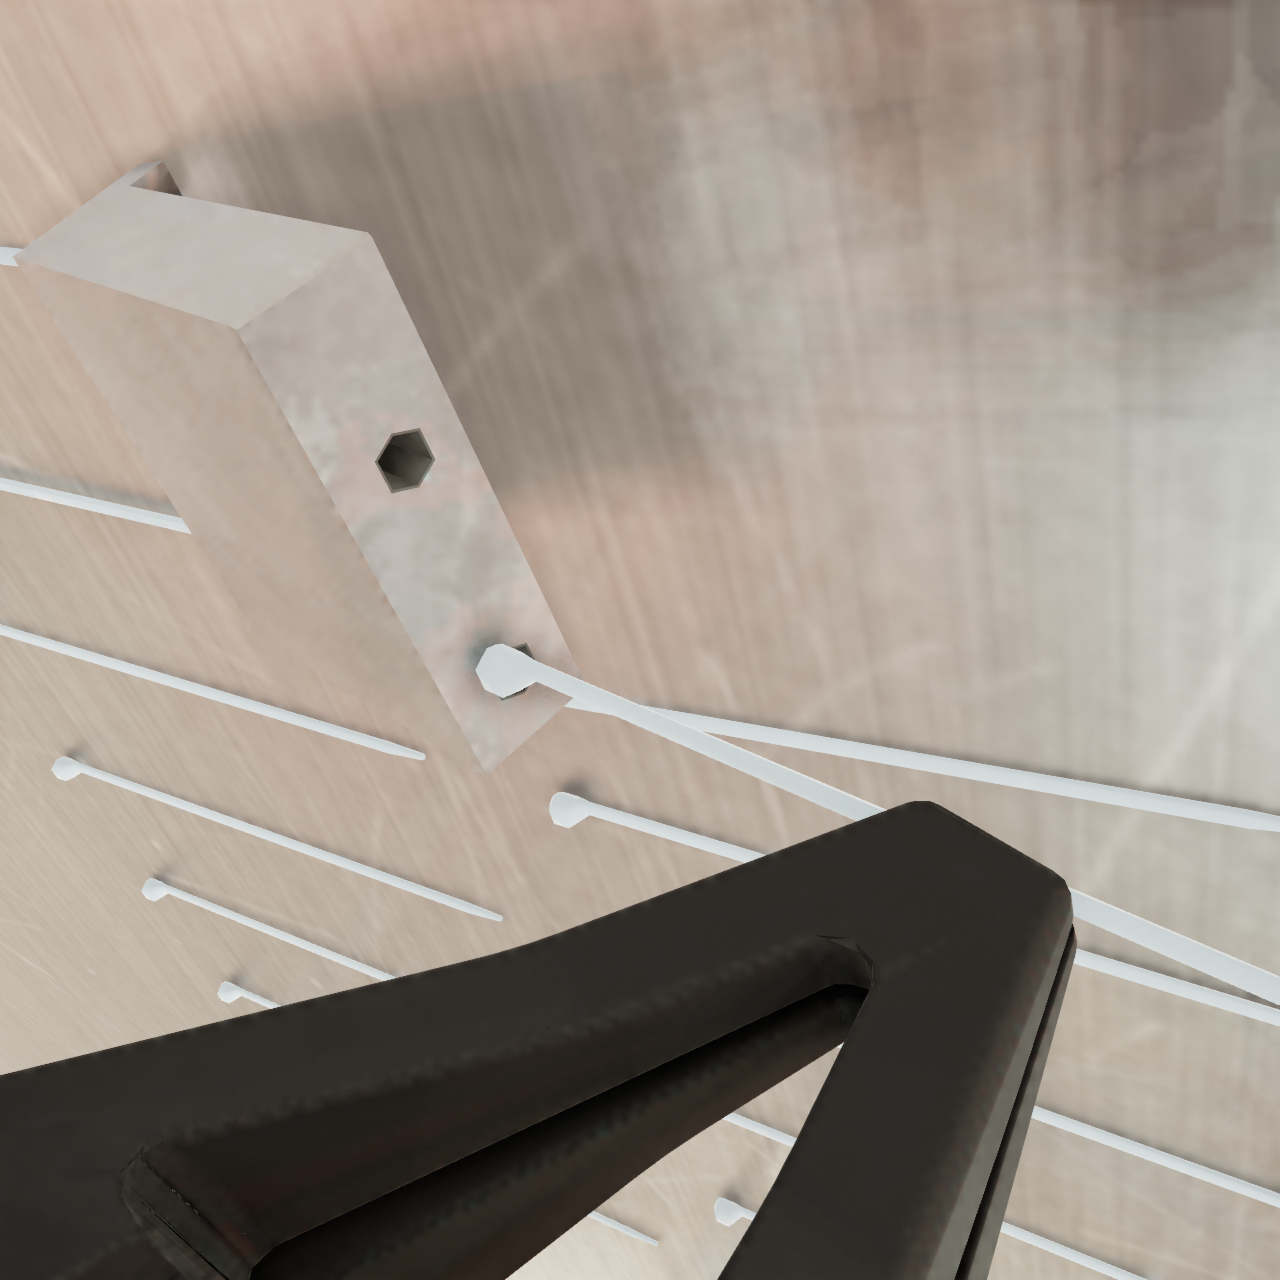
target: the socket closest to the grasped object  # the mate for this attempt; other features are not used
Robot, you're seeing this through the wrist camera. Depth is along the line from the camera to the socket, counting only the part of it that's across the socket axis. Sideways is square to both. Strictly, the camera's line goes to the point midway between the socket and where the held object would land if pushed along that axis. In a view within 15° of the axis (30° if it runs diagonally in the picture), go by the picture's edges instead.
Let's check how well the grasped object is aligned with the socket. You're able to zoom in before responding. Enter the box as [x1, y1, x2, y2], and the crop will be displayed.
[360, 490, 790, 920]
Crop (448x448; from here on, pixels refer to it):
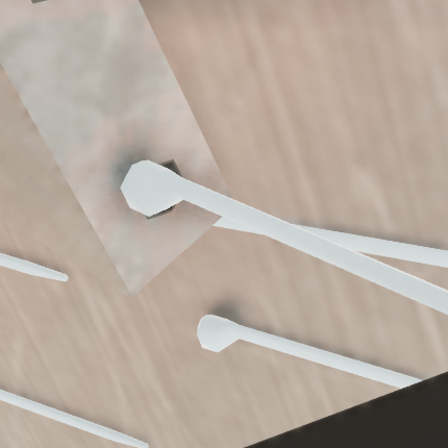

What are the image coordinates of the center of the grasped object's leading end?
[130, 180]

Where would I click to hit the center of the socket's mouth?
[160, 189]

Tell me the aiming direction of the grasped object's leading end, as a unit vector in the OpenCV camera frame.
[-0.74, -0.29, 0.60]

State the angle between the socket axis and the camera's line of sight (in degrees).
42

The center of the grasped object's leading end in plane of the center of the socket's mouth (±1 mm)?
yes

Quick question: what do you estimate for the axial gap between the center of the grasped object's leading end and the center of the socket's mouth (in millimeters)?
0.6

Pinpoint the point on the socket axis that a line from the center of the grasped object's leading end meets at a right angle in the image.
[164, 191]

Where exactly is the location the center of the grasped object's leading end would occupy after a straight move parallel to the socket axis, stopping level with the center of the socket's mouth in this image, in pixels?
[126, 178]

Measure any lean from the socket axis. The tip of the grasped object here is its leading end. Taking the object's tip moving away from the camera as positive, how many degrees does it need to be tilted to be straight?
7°

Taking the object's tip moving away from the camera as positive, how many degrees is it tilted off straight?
-7°

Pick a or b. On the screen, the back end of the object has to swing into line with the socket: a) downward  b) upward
a

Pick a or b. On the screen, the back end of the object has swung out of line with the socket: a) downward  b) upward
b

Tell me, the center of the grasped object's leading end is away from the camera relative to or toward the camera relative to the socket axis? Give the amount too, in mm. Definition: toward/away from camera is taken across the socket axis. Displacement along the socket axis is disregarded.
4.4 mm toward
